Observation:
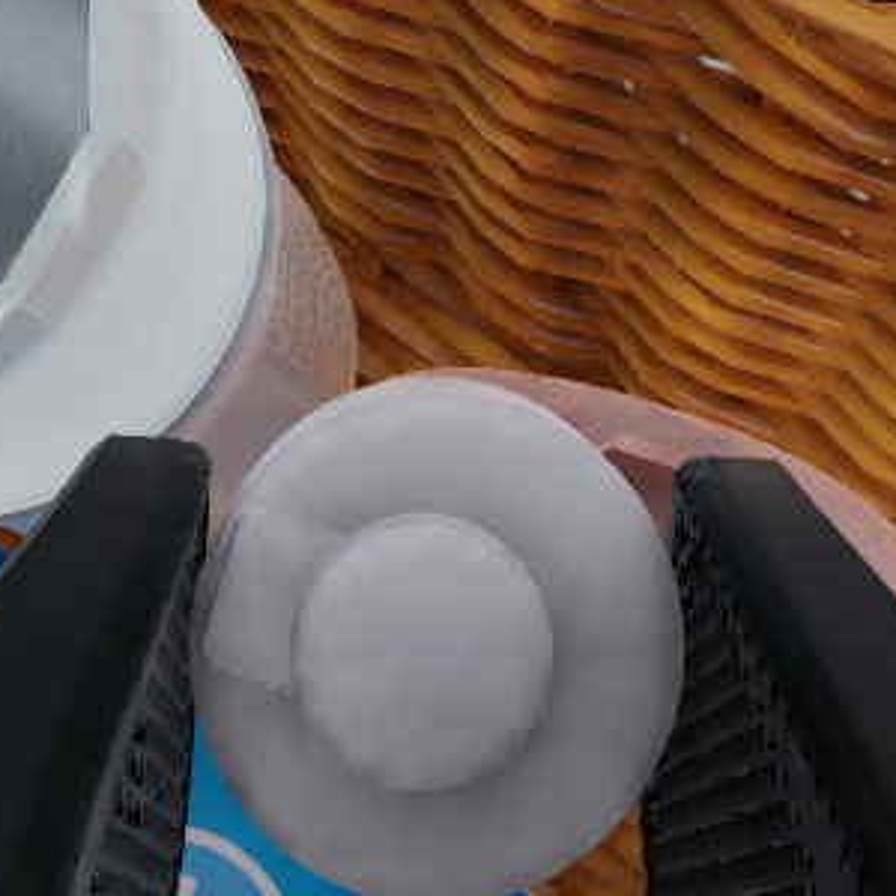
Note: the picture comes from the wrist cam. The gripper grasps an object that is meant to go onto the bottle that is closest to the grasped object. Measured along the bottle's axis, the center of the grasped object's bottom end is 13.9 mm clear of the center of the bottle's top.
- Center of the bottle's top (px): (638,573)
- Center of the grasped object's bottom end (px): (430,600)
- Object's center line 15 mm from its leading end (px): (438,650)
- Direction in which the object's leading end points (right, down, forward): [-0.03, 0.14, 0.99]
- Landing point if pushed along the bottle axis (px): (435,599)
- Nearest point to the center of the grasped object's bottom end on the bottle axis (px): (656,571)
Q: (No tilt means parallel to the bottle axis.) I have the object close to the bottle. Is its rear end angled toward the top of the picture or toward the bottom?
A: Bottom
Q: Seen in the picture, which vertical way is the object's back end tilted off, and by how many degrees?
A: Down, 9.0°
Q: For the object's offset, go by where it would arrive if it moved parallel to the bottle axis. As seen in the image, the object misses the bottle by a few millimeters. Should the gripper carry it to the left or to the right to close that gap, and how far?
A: To the right, 12.9 mm
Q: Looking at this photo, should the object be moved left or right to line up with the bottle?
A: It should be moved right.
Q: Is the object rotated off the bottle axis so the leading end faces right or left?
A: Left
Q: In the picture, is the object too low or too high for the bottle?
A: It's too low in the picture.
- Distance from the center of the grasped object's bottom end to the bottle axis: 13.0 mm
